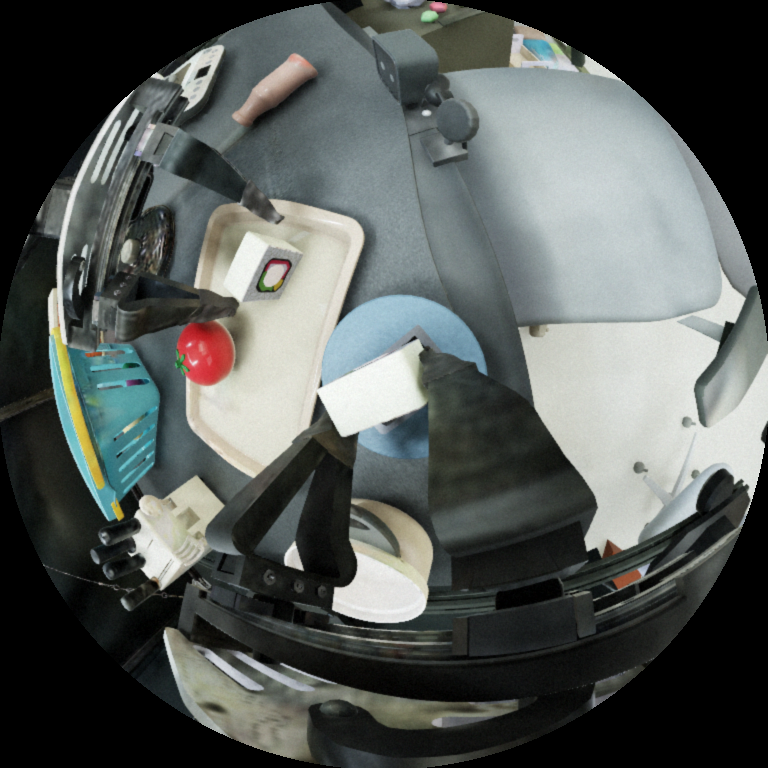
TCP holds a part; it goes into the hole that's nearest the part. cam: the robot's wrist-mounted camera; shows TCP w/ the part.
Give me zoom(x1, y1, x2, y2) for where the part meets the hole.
zoom(310, 240, 520, 450)
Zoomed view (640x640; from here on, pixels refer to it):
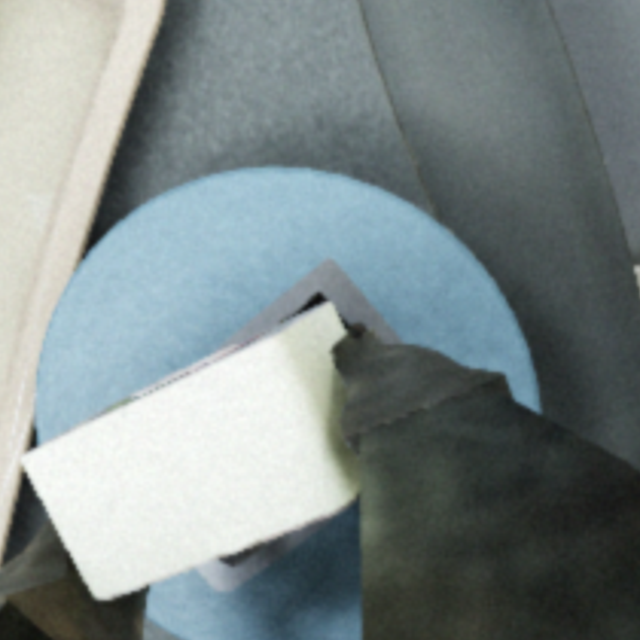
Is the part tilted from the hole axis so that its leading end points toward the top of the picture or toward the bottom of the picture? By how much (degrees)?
0 deg
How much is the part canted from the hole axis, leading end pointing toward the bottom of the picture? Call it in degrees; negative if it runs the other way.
0
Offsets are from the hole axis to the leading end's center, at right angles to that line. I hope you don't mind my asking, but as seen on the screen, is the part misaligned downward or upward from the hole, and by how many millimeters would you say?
Upward, 6.0 mm
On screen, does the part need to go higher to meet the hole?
No
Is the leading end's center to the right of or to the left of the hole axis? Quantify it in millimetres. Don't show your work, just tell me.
1.3 mm left
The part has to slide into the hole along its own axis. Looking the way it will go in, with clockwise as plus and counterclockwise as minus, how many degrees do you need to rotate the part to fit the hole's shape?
-15°
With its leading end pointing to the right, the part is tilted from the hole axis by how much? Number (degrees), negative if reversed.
3
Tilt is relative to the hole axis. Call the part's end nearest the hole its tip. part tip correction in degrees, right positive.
-3
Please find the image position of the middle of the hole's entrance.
[271, 438]
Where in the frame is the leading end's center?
[255, 411]
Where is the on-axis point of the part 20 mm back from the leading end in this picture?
[213, 447]
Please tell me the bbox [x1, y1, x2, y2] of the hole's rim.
[127, 287, 429, 571]
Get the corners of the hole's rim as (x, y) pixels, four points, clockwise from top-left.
[127, 451], [316, 287], [429, 423], [230, 571]
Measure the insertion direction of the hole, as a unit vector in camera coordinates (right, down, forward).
[0.26, -0.27, 0.93]
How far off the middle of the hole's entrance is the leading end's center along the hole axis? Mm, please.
6.4 mm
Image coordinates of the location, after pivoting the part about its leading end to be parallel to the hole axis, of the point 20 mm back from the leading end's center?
[219, 447]
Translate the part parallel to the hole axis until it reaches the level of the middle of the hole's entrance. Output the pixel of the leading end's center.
[264, 401]
